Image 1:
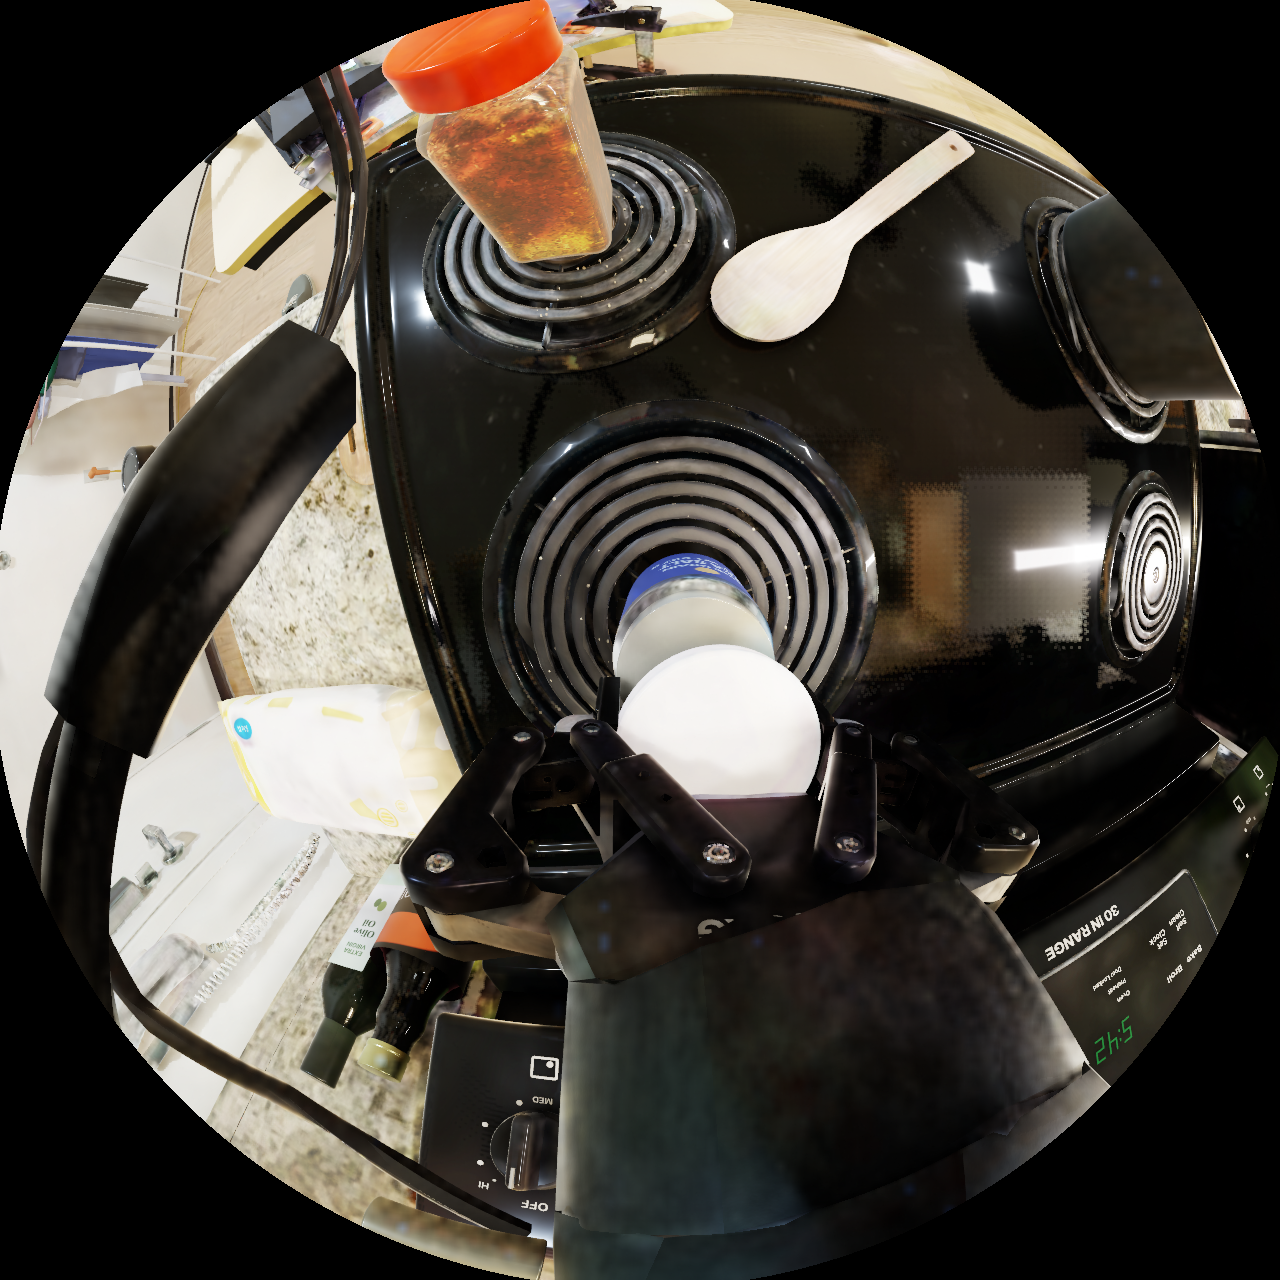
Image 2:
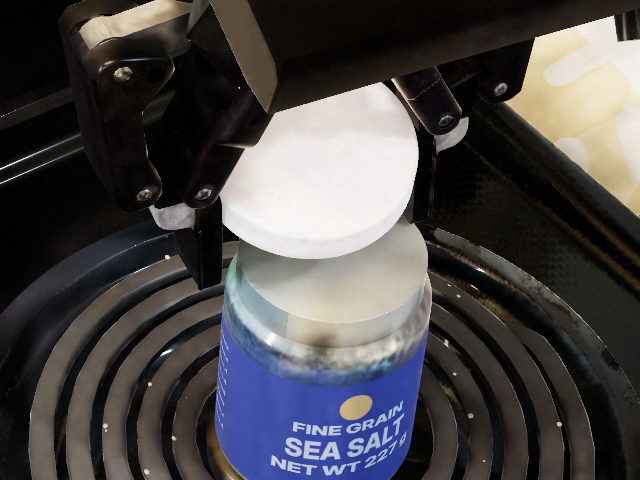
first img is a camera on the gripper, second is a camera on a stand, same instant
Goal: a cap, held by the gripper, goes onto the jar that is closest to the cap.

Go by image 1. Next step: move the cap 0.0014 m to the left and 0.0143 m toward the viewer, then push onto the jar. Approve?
No. Tilt the cap's tail end 8° to the left and 12° away from the viewer, pivoting on its leading end. Then make that move, and push it straight on.
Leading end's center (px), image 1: (715, 745)
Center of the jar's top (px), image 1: (696, 675)
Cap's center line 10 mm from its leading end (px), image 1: (721, 755)
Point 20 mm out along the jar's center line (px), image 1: (701, 700)
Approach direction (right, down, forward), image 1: [0.04, -0.32, 0.95]
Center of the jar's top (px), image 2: (333, 251)
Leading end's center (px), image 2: (305, 165)
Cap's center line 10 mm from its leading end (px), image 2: (309, 146)
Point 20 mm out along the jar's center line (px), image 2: (339, 204)
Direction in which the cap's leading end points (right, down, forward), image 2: [-0.11, 0.52, 0.84]
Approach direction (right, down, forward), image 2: [-0.08, 0.71, 0.70]
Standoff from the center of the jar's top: 0.0258 m
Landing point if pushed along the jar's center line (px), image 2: (298, 227)
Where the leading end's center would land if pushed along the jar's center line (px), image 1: (707, 709)
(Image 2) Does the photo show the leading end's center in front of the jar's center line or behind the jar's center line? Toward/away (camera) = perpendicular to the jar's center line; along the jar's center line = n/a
Behind
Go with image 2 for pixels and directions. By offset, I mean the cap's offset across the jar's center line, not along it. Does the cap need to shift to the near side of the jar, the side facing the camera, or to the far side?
near
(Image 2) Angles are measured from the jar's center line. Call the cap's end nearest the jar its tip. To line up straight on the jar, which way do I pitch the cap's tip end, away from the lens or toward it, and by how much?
Toward the lens, 14°
